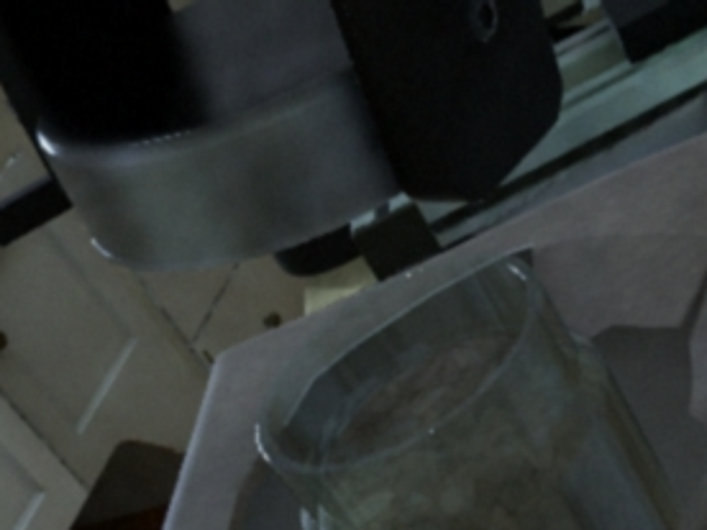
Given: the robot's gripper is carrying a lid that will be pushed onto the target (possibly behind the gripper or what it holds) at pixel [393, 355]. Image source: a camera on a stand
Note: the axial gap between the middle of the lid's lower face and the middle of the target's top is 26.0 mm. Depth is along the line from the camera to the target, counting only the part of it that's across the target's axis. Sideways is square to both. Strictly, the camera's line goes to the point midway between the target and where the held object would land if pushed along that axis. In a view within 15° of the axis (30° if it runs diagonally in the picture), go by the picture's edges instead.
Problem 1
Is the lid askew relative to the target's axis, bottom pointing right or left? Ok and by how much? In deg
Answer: Left, 9°
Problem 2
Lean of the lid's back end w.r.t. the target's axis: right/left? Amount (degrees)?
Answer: Right, 9°
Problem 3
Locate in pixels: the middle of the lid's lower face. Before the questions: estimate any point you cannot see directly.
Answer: [288, 156]
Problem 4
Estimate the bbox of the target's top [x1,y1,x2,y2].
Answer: [254, 250, 541, 474]
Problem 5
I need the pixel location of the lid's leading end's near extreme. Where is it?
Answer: [337, 231]
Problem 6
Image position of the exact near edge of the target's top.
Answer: [440, 429]
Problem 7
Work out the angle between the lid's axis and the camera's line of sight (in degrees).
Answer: 70°
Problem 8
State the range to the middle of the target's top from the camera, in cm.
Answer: 14.6 cm
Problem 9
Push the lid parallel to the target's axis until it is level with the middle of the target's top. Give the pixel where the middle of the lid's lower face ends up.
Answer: [407, 339]
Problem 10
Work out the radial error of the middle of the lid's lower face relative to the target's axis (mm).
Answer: 2.9 mm
